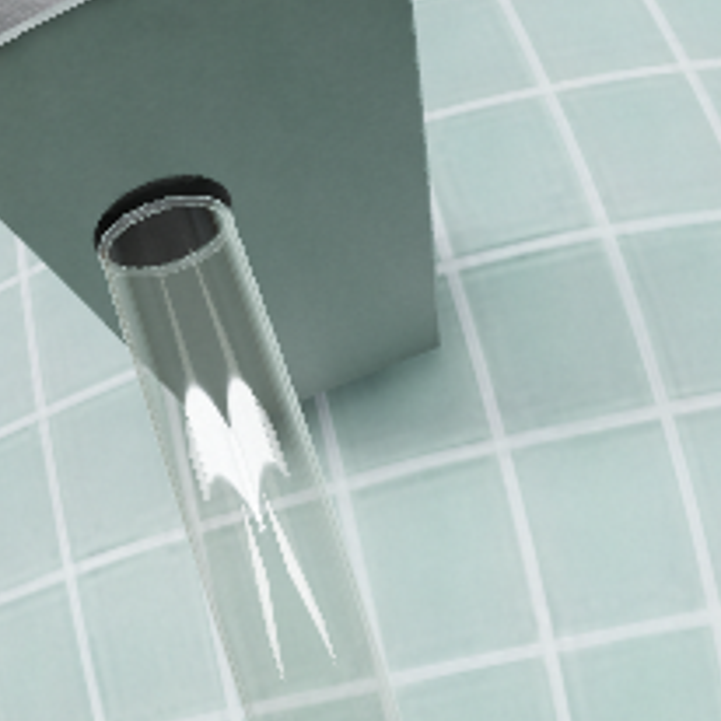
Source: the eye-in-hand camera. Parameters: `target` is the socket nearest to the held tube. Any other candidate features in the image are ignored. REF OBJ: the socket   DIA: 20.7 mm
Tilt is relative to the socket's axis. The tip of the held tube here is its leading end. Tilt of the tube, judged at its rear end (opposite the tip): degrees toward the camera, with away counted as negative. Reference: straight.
-5°
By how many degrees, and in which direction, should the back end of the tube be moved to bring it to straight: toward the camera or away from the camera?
5°, toward the camera
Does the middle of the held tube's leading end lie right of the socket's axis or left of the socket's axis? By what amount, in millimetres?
0.3 mm left
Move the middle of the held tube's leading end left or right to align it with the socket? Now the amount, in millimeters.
0.3 mm right
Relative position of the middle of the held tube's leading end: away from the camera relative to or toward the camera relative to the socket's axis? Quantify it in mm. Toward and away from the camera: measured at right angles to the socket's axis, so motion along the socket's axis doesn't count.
1.6 mm toward
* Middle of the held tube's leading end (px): [165, 234]
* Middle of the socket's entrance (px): [163, 223]
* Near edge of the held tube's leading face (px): [150, 201]
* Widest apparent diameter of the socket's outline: 145 px
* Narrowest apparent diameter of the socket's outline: 82 px
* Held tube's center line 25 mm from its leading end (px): [214, 383]
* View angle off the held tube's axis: 58°
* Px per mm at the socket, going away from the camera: 4.0
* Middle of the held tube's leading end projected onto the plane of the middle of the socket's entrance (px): [158, 219]
